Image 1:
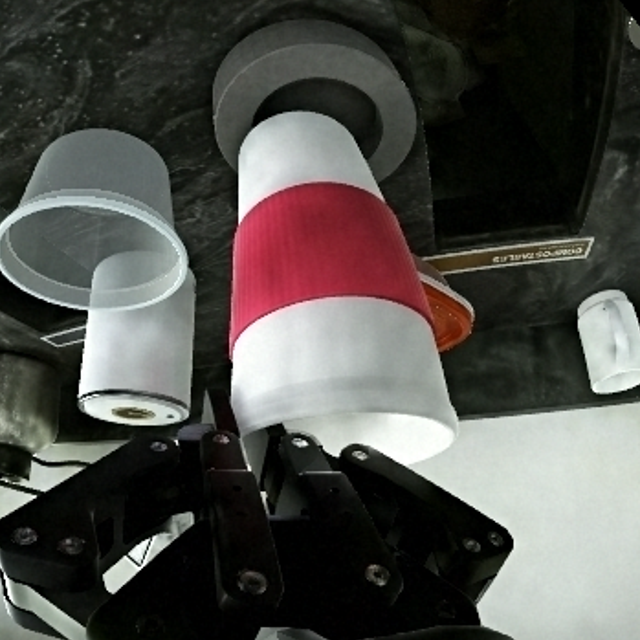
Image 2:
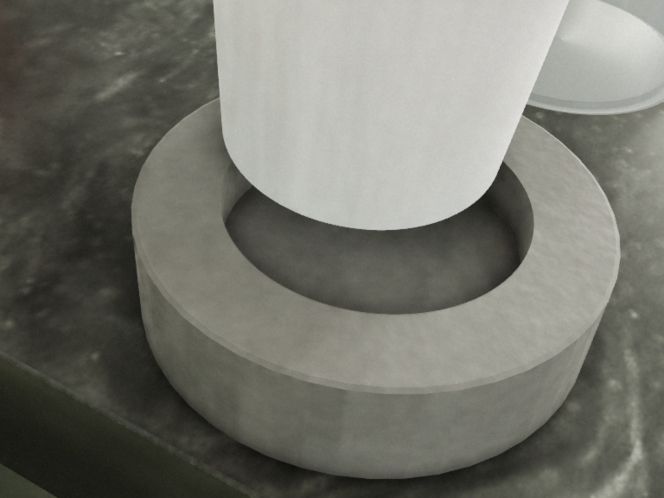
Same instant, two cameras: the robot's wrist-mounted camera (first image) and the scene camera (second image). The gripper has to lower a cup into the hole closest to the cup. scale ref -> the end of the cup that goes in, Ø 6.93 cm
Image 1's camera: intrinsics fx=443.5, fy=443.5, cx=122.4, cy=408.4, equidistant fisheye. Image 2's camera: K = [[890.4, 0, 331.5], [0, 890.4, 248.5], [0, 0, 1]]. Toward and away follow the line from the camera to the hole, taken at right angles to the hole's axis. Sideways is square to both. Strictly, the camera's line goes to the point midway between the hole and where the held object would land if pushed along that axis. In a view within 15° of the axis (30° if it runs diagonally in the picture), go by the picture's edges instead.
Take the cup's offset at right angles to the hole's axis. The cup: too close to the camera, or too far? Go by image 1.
Too far
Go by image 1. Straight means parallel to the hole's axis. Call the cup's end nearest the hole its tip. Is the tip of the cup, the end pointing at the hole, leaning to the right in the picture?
No
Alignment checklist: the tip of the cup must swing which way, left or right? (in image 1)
right
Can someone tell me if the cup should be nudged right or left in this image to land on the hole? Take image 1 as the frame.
It should be nudged right.
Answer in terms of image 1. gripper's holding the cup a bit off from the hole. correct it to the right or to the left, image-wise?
to the right
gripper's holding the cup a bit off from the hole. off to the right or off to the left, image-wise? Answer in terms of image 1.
to the left
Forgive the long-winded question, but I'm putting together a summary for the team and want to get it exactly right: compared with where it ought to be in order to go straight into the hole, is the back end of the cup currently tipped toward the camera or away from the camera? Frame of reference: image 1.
Toward
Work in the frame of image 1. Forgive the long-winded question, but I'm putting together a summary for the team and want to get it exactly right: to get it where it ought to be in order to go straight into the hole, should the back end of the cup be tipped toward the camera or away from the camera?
Away
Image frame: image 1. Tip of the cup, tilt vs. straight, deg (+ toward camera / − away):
-3.6°
